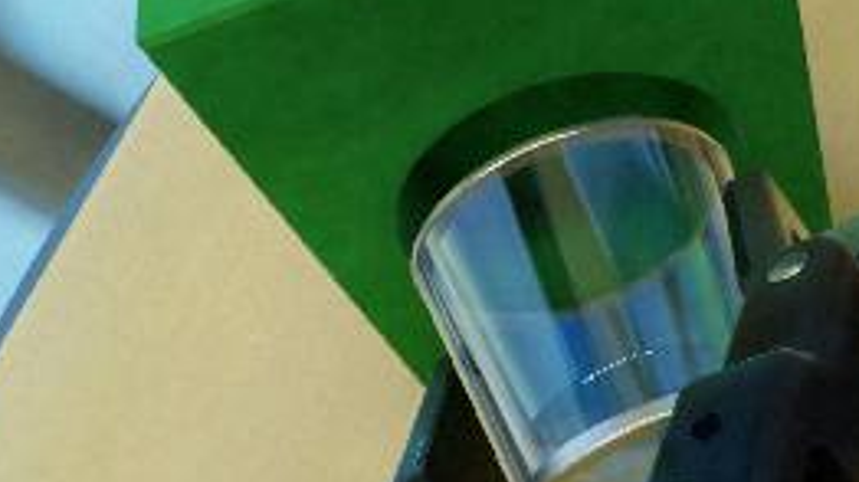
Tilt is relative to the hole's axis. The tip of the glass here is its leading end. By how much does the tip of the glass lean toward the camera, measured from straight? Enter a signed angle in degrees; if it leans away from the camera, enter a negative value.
3°

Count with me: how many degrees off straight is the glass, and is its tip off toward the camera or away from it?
3 degrees, toward the camera.

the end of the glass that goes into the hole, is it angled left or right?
left

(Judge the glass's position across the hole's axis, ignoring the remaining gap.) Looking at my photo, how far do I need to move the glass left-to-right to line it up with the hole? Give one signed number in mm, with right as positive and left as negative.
+1.1 mm

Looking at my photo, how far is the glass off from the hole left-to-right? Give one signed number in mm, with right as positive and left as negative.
-1.1 mm
